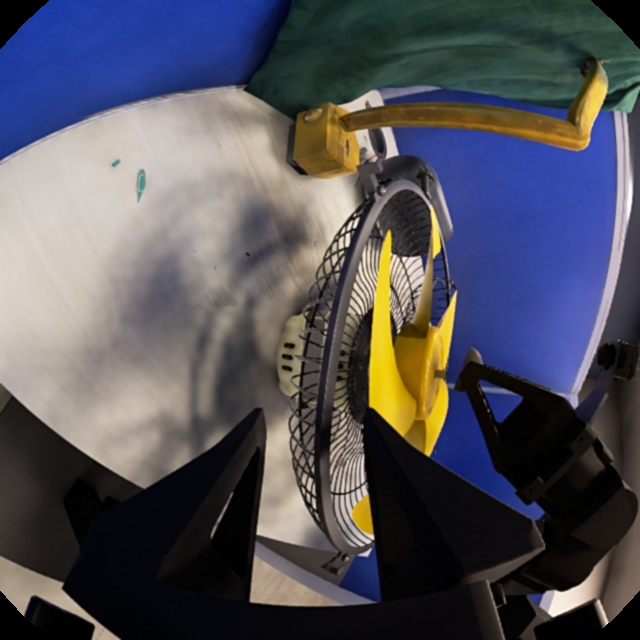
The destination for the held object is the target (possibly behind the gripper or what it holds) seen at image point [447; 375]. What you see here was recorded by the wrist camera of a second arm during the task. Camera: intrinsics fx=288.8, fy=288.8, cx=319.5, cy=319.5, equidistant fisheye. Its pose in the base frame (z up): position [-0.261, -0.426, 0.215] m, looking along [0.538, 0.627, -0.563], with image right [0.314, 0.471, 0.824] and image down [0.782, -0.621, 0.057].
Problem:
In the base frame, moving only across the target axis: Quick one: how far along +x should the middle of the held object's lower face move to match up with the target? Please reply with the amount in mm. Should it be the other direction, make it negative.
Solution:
+3.5
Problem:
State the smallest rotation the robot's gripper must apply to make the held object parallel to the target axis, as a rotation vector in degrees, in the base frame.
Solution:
[-10, -12, 0]
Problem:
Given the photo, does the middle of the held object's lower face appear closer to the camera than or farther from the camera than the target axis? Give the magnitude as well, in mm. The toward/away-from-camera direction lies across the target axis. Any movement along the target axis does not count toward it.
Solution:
Hard to tell from this view: somewhere between 12.0 mm closer and 12.0 mm farther. A closer look or another angle would help.
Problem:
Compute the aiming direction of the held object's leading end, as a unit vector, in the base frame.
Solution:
[-0.21, 0.17, -0.96]
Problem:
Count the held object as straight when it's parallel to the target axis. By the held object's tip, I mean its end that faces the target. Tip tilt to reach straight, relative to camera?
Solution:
3° away from the camera.
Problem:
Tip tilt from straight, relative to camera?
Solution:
3° toward the camera.
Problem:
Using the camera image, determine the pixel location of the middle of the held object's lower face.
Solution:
(462,369)
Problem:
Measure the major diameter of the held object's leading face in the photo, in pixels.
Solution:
47 px
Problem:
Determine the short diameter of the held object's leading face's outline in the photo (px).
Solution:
2 px
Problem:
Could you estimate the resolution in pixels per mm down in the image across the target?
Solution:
1.3
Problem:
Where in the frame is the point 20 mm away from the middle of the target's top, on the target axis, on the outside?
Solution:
(471,377)
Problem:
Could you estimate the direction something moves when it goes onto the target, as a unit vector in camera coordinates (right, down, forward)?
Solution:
[-0.82, -0.06, 0.56]
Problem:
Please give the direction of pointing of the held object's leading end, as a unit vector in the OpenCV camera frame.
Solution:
[-0.78, -0.32, 0.53]
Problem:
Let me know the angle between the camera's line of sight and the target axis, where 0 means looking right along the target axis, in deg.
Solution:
82 degrees
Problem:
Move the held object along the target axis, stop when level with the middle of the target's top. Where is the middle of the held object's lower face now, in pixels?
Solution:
(448,367)
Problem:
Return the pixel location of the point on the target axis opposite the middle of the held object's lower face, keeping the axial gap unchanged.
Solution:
(461,376)
